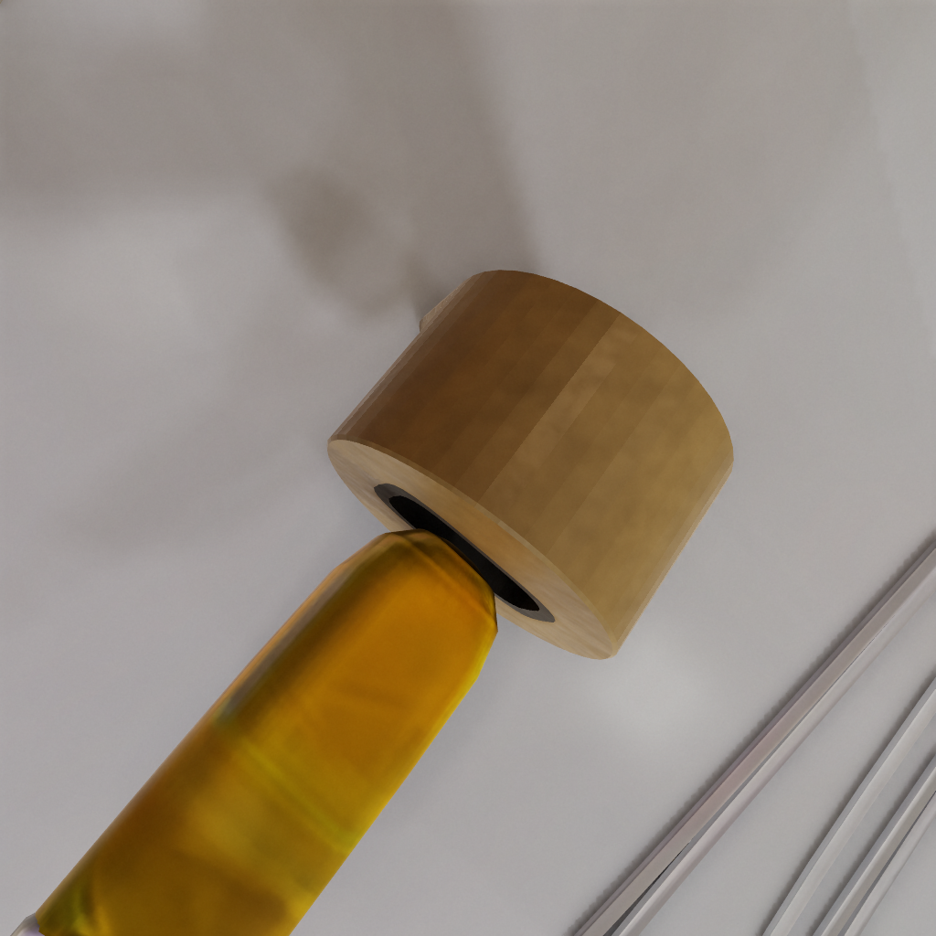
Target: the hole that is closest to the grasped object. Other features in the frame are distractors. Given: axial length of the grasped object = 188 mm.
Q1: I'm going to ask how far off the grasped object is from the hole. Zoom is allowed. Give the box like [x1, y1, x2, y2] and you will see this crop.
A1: [80, 356, 660, 936]
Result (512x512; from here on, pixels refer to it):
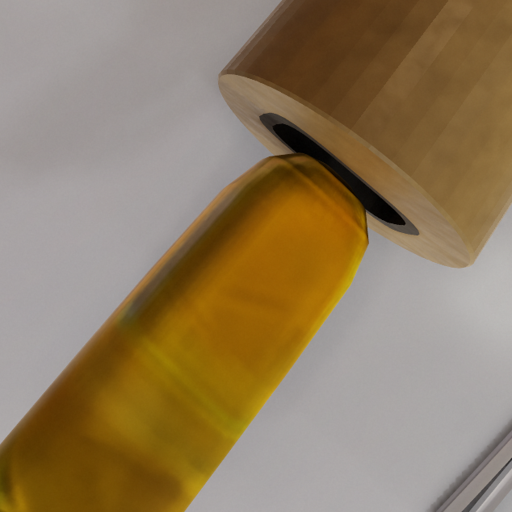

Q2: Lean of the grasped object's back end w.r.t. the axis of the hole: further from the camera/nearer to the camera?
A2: Nearer

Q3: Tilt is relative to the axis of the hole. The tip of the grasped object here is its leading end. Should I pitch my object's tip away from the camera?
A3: No.
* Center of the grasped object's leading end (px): x=335, y=177
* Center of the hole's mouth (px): x=338, y=175
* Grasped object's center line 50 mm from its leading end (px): x=151, y=410
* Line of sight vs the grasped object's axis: 68°
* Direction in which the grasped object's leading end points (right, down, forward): [0.57, -0.68, 0.46]
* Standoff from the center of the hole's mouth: 1 mm
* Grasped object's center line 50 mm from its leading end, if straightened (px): x=161, y=410
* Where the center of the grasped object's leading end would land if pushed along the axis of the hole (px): x=336, y=175
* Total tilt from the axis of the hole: 10°
